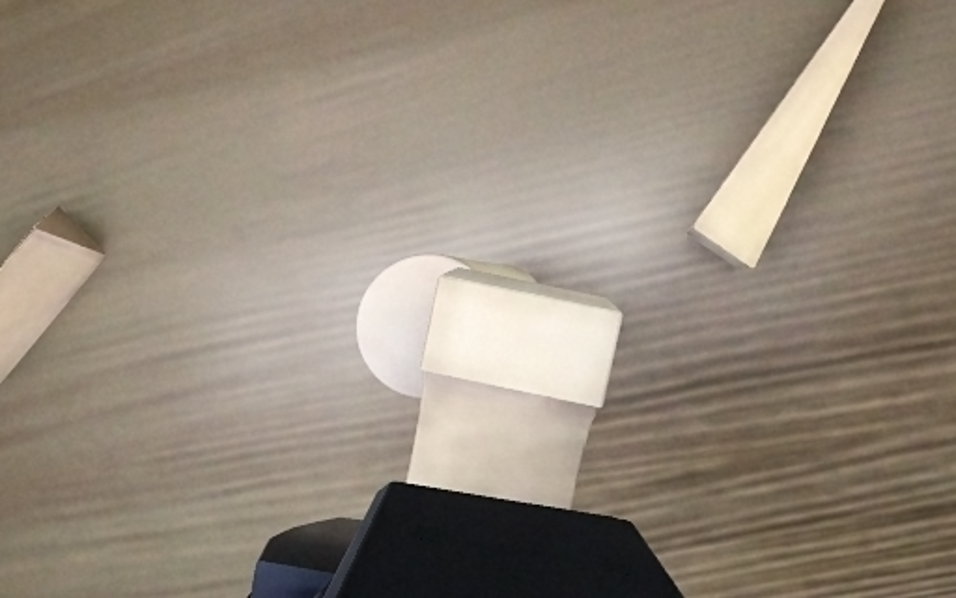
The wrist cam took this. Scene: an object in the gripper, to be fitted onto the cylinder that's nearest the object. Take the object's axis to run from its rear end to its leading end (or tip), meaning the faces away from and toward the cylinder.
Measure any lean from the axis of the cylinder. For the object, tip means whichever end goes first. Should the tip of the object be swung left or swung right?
It should be swung right.
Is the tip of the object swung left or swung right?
It's swung left.
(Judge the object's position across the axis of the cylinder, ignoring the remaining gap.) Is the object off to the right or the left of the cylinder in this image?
The right
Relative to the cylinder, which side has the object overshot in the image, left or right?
Right
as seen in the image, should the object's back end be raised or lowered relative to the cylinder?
it should be raised.
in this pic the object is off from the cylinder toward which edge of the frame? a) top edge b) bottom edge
b
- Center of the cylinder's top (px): (425,326)
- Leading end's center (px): (498,440)
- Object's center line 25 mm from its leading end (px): (492,479)
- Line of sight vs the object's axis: 14 degrees
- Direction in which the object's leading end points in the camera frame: [0.07, -0.07, 1.00]
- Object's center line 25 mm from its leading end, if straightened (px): (473,472)
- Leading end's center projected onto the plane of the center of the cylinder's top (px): (503,435)
